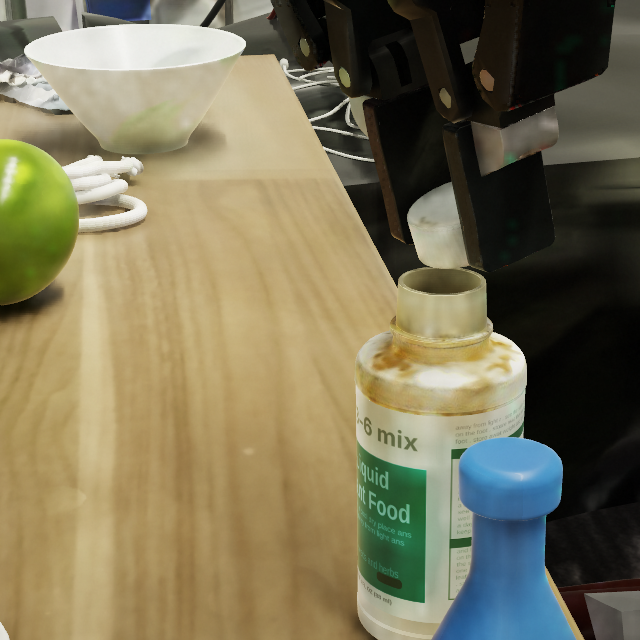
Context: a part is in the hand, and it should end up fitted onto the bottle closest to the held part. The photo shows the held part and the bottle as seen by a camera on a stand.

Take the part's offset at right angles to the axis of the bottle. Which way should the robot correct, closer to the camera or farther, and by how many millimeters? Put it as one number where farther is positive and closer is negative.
-8.1 mm
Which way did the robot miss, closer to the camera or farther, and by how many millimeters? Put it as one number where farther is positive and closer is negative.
+8.1 mm
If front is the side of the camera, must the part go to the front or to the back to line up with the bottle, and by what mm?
To the front, 8.1 mm.
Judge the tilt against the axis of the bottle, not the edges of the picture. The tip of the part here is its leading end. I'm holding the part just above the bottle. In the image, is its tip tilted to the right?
Yes
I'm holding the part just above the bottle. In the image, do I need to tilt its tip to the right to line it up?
No
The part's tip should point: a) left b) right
a
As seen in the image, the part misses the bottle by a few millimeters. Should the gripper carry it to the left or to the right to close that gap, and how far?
To the left, 7.0 mm
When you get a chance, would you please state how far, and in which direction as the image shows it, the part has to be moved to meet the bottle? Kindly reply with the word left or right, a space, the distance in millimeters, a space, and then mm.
left 7.0 mm
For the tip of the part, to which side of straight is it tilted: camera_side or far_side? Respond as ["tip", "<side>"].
["tip", "far_side"]
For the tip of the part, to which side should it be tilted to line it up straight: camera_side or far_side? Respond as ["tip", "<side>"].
["tip", "camera_side"]
